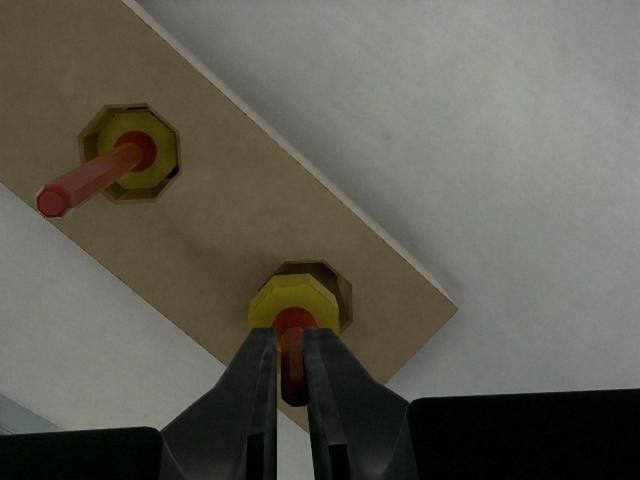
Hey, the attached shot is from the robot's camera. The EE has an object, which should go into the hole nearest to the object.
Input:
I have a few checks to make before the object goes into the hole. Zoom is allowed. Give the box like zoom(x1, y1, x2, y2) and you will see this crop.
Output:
zoom(190, 140, 430, 380)
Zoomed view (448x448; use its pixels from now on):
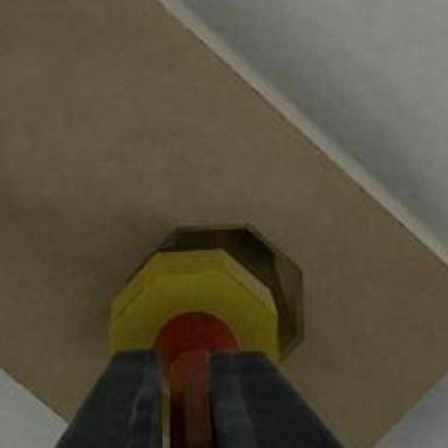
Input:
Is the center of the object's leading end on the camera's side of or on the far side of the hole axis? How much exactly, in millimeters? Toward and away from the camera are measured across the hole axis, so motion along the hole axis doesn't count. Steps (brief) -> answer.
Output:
Leading end at (192, 297), hole at (216, 309)
Gap along the axis ≈ 2.3 mm
Pushed straight in, it lands at (192, 292)
Its miss has a component of 20.0 px towards the camera
Scale that way ≈ 6.46 px/mm
Offset = 20.0 / 6.46 = 3.1 mm
Answer: Camera's side, 3.1 mm
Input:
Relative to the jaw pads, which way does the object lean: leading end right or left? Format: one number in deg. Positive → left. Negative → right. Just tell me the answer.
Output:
0
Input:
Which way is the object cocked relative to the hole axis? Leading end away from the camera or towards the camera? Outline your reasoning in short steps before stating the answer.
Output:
If it were straight, the object would be seen about 17° from end-on
It's seen about 14° from end-on
Its rear end leans 17 - 14 = 3° towards the camera, so its leading end points away from the camera
Answer: Away
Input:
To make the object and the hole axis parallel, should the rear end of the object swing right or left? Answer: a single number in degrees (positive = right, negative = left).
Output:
1
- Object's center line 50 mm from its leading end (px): (197, 403)
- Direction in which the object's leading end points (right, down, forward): [-0.05, -0.16, 0.99]
